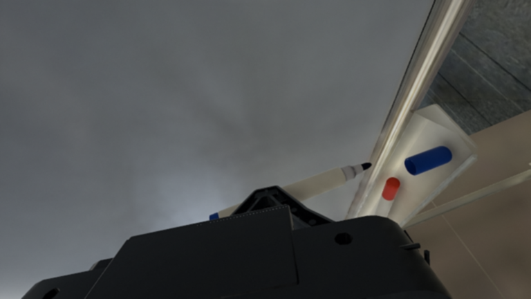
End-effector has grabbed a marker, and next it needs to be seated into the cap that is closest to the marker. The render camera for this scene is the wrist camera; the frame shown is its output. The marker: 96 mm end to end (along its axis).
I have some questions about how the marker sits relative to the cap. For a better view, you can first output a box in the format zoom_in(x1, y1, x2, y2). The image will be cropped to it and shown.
zoom_in(300, 100, 440, 240)
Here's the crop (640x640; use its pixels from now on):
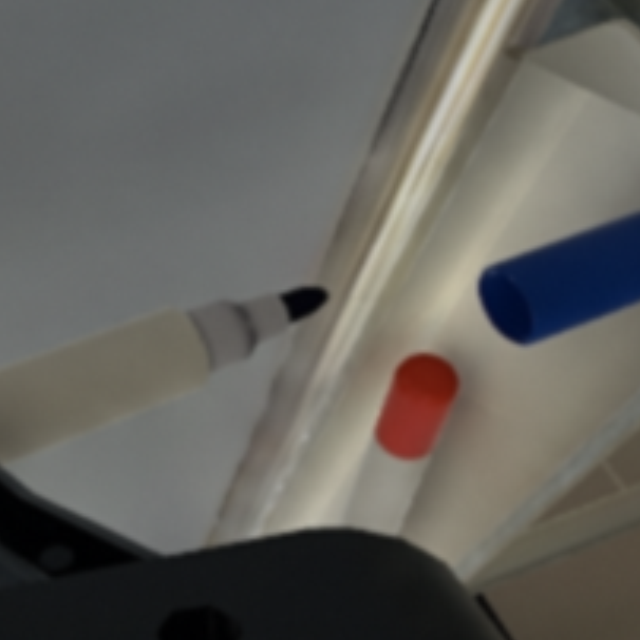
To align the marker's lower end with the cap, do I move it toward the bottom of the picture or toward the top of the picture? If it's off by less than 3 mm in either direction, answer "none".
Down
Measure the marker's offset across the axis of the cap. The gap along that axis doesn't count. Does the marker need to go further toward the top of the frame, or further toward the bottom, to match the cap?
Further toward the bottom
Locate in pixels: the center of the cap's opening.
(505, 306)
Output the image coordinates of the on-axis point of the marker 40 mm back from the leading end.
(41, 401)
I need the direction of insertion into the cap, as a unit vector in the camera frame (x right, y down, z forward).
[0.93, -0.36, 0.07]
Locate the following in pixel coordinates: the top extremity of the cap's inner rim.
(488, 273)
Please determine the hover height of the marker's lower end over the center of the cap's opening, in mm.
18.8 mm
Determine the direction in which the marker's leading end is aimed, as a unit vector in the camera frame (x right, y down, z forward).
[0.93, -0.32, 0.17]
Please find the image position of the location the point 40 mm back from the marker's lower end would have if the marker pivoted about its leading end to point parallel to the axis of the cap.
(37, 409)
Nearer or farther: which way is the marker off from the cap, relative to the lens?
Farther
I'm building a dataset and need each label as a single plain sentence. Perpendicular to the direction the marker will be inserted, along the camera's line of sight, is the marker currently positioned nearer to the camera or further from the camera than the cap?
It is positioned further from the camera.
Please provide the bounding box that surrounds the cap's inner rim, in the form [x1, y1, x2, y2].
[480, 273, 532, 339]
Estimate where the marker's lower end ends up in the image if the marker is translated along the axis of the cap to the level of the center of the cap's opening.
(458, 240)
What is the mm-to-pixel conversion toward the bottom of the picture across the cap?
8.3
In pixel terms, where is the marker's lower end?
(326, 293)
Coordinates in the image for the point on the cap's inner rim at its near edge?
(525, 299)
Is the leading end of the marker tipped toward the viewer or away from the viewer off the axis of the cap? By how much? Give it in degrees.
Away, 6°
